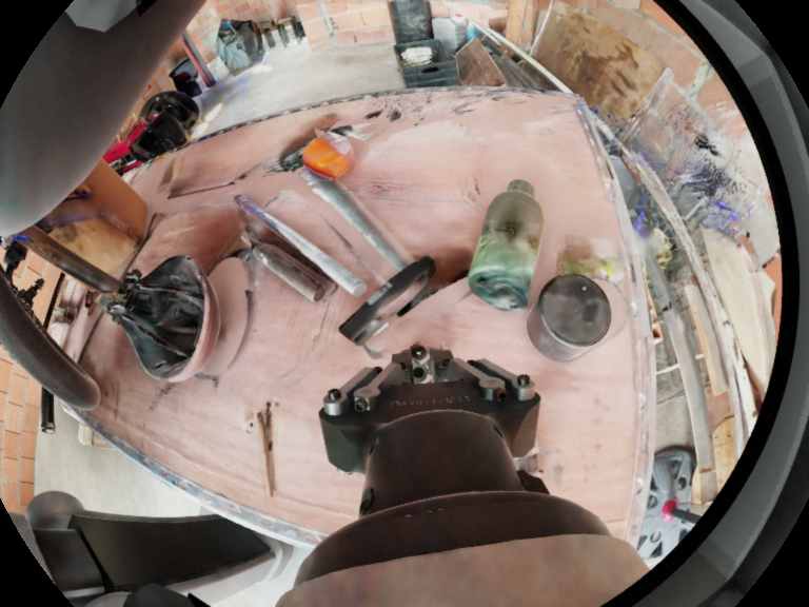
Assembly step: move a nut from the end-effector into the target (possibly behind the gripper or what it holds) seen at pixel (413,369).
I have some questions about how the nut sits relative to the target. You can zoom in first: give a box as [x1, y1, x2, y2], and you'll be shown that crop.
[360, 300, 470, 410]
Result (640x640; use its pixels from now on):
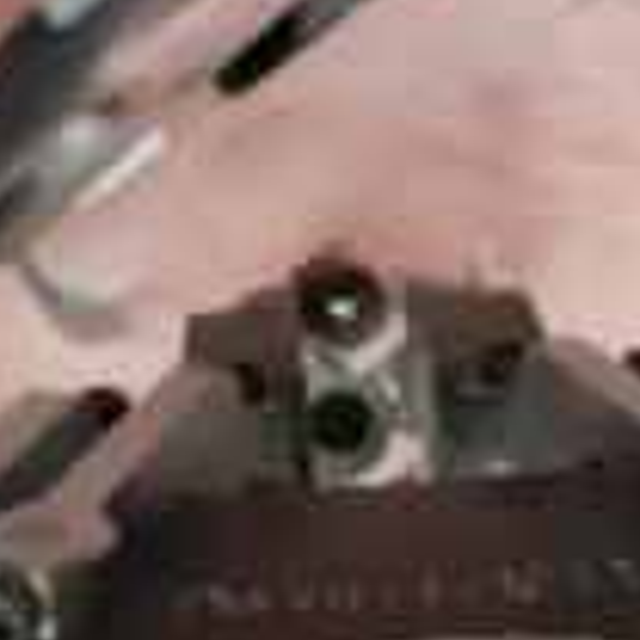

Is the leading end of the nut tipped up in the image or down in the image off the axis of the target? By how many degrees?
8.4° down

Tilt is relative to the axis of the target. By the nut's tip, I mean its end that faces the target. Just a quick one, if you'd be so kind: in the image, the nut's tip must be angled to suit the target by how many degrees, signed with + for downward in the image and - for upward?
-8.4°

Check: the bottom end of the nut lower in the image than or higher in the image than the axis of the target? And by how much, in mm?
7 mm higher

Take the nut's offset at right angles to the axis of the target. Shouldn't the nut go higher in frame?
No

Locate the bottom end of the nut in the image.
(347, 322)

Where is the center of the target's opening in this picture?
(310, 405)

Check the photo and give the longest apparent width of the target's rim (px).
181

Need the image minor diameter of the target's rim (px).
174

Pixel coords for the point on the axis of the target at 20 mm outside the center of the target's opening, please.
(292, 375)

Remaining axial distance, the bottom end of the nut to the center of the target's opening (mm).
Unclear from nearly end-on: roughly 14 to 41 mm. A side view would help.

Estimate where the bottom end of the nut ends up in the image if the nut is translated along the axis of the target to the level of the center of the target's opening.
(360, 352)
